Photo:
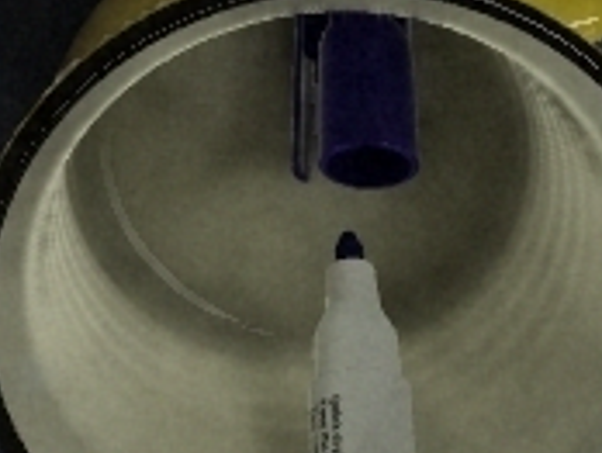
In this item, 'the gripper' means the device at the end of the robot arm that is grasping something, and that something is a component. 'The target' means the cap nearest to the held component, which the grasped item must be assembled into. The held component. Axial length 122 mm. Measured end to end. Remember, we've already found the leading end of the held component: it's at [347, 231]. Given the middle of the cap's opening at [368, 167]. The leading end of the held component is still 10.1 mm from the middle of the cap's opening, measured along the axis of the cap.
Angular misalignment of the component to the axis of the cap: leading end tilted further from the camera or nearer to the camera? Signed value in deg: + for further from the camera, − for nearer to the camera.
+7
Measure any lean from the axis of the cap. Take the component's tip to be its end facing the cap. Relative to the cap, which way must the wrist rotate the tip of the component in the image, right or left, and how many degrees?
Right, 3 degrees
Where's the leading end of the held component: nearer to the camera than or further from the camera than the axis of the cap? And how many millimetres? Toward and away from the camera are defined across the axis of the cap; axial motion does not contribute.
Further, 3.3 mm
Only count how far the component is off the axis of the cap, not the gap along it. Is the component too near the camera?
No
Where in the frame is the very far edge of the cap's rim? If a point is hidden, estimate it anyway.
[368, 186]
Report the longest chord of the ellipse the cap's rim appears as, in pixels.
86 px
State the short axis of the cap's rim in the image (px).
40 px
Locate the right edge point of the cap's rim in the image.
[411, 167]
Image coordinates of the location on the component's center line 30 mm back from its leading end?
[359, 399]
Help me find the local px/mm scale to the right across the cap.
6.5
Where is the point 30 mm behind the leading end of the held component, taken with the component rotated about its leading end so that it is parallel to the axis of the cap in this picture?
[348, 409]
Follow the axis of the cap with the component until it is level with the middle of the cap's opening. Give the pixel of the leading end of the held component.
[347, 176]
